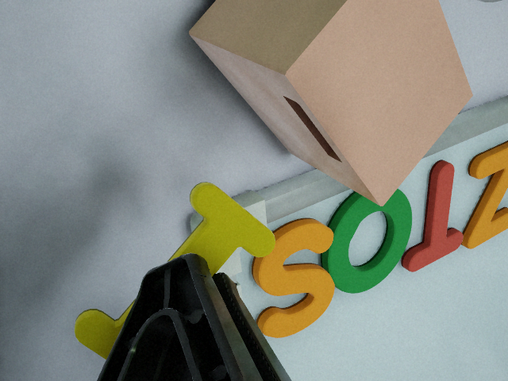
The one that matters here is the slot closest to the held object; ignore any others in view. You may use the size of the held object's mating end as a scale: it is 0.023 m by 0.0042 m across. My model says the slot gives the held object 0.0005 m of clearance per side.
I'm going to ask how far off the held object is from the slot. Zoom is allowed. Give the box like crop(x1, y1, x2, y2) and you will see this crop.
crop(150, 60, 430, 340)
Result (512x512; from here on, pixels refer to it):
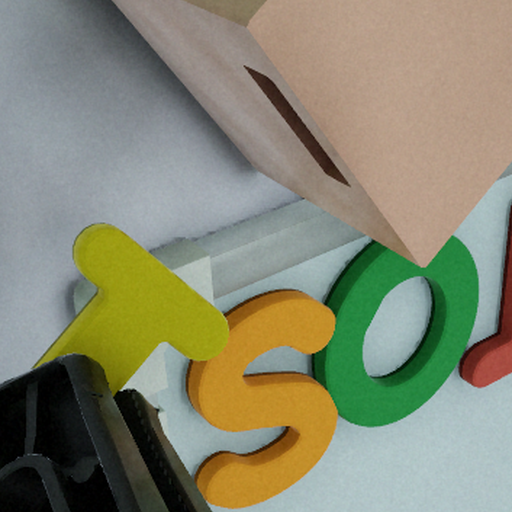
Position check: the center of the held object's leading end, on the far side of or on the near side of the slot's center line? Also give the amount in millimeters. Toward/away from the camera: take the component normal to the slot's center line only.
far side, 0.1 mm
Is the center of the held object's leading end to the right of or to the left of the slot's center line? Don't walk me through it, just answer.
left
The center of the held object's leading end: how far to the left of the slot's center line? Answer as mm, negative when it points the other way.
0.9
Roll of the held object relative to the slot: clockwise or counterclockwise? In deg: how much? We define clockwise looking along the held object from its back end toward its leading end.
counterclockwise, 27 deg
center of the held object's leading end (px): [173, 271]
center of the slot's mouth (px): [300, 130]
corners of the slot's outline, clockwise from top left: [242, 64], [270, 77], [353, 189], [326, 174]
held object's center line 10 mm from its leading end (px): [120, 333]
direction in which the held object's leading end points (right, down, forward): [0.64, -0.76, 0.07]
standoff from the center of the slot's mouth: 23.7 mm
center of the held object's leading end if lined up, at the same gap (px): [179, 275]
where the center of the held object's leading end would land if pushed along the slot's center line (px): [294, 125]
